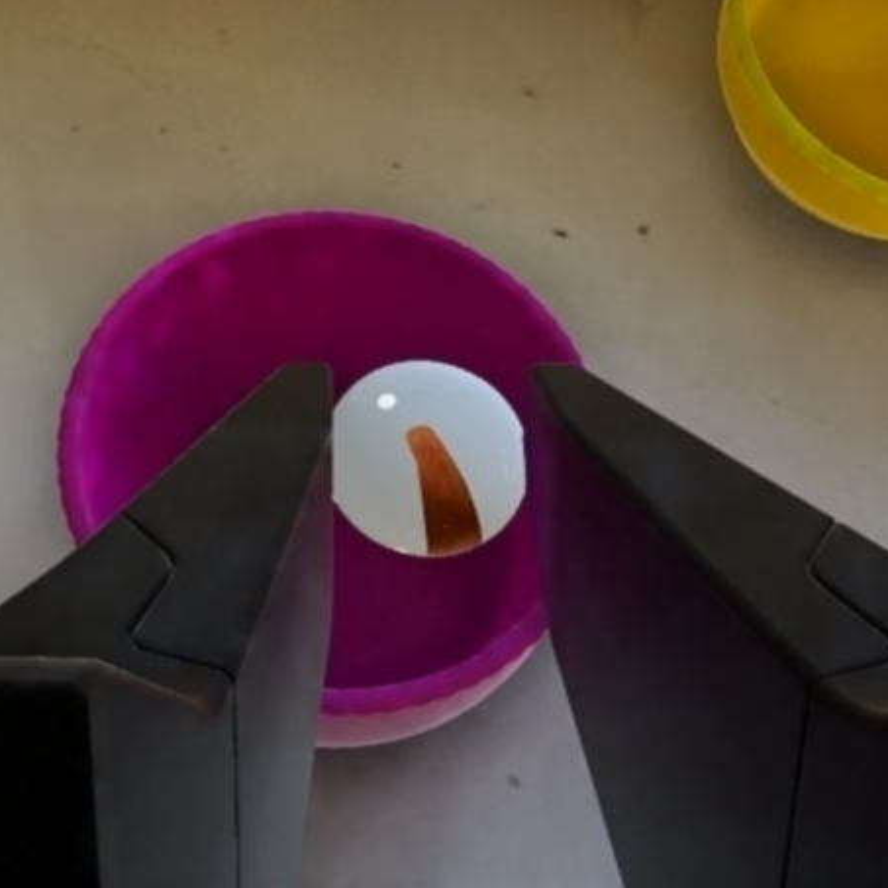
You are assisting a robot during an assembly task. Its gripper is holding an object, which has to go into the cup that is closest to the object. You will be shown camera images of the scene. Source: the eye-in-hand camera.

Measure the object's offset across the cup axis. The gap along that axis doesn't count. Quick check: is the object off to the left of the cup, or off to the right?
It's off to the right.

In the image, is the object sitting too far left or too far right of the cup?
Right

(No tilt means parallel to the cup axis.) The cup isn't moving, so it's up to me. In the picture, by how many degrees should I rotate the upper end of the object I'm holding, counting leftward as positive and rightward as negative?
-2°

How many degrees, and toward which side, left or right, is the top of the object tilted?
2 degrees, left

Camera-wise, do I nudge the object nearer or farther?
farther

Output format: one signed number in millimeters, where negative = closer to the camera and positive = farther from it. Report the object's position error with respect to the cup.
-12.7

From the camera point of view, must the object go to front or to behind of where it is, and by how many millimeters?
To behind, 12.7 mm
